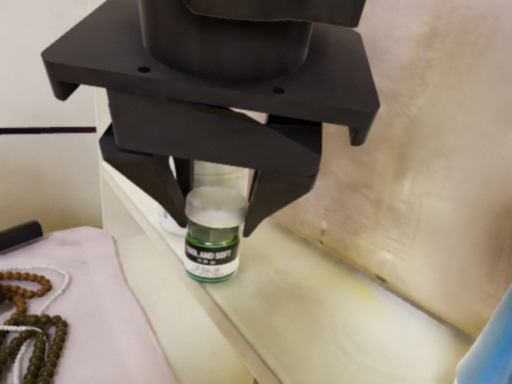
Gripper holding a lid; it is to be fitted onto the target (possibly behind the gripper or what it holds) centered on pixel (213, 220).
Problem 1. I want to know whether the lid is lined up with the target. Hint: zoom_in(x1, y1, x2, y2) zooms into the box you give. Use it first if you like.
zoom_in(160, 150, 260, 250)
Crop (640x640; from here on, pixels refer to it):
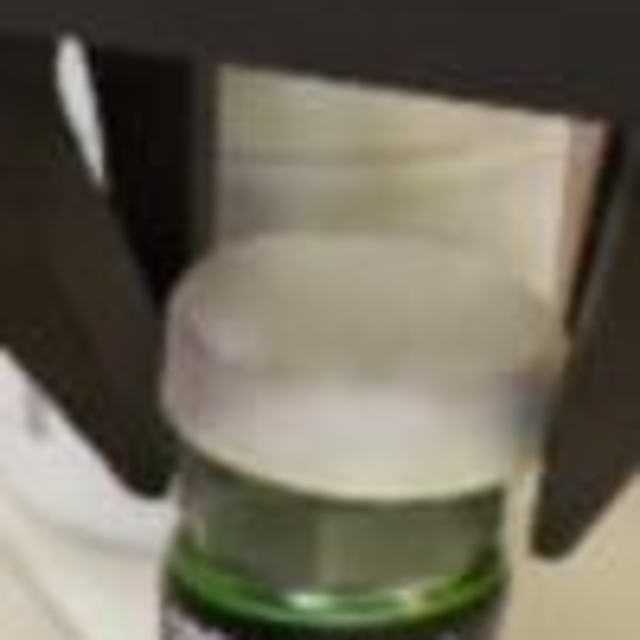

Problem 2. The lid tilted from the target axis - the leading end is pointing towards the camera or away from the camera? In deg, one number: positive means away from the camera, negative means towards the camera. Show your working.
Leading end at [361, 407]
10 mm back along its center line: [373, 296]
If it were straight, that would be at [367, 292]
The difference has a component of 3.2 px towards the camera
At about 3.97 px/mm, that's 3.2 / 3.97 = 0.8 mm
Its rear end leans asin(0.8 / 10) = 5° that way, so its leading end points away from the camera
Answer: +5

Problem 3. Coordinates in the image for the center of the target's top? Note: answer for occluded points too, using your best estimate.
[343, 448]

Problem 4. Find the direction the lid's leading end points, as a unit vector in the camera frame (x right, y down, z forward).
[-0.14, 0.92, 0.37]

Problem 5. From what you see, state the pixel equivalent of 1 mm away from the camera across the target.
4.6

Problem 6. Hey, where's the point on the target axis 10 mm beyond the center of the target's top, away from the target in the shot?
[349, 335]

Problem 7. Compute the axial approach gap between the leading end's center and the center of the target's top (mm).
4.3 mm

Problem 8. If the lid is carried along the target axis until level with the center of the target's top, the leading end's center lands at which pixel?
[358, 454]

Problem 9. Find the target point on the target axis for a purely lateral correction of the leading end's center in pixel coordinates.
[345, 400]
